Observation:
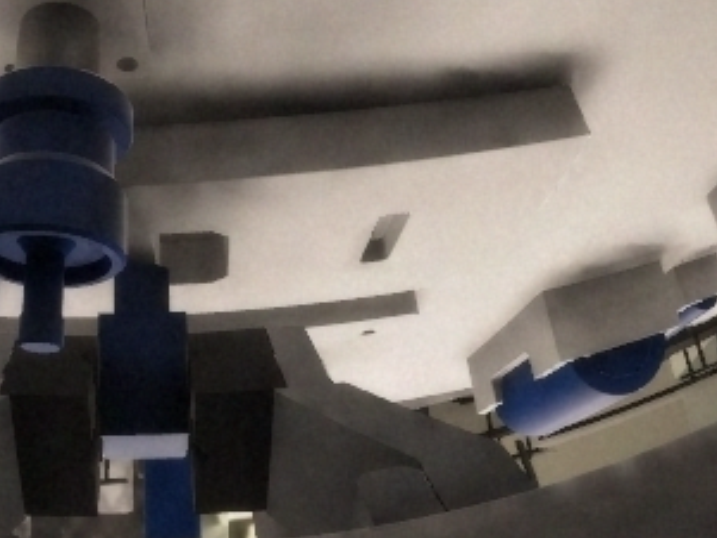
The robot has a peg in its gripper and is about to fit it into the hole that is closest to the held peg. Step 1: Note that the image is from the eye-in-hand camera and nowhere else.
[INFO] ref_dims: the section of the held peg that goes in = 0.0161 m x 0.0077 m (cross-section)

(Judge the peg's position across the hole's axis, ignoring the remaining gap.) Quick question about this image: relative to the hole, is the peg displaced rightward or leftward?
It's displaced leftward.

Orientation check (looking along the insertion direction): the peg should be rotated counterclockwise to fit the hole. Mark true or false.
True

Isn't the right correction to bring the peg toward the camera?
Yes
